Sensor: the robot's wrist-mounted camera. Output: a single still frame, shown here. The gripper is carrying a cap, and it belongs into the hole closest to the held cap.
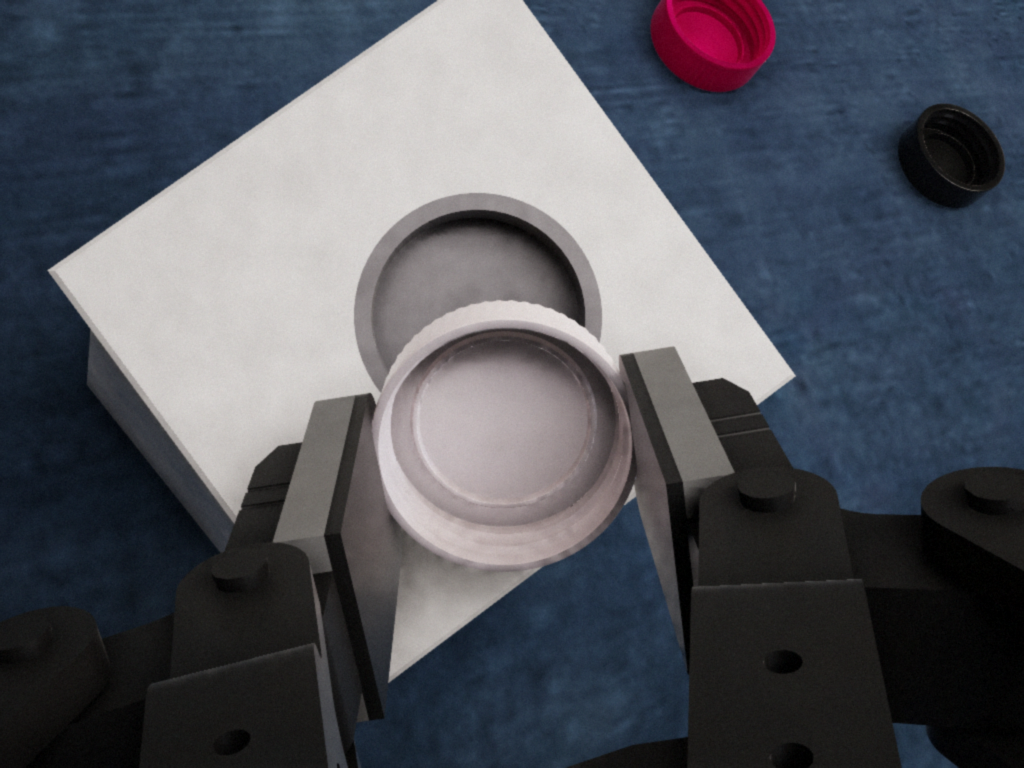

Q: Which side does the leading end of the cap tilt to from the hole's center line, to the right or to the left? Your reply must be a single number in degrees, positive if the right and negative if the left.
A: 3
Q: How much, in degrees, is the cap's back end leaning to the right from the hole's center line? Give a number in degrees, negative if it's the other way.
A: -3
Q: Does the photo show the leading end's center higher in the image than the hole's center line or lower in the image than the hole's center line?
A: lower
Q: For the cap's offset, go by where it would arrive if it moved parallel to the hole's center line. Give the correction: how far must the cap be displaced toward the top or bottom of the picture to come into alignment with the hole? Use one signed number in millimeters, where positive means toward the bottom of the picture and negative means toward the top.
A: -16.1 mm
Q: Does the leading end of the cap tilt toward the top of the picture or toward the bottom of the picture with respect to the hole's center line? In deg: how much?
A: up, 21 degrees
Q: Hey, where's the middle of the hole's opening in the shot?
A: (479, 316)
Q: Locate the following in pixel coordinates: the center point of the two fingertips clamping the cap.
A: (509, 465)
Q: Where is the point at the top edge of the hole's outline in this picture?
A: (479, 209)
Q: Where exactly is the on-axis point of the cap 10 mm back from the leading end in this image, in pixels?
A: (505, 445)
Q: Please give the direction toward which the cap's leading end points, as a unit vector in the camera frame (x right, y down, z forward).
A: [-0.03, -0.31, 0.95]
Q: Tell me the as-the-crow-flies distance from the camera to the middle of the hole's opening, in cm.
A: 18.8 cm
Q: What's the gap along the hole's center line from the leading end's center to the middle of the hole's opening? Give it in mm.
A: Can't tell exactly when looking along the axis: about 19 to 38 mm. A side view would help.
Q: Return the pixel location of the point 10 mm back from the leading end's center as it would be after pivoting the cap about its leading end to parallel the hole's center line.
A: (510, 416)
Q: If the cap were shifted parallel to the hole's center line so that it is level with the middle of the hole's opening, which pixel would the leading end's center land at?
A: (488, 421)
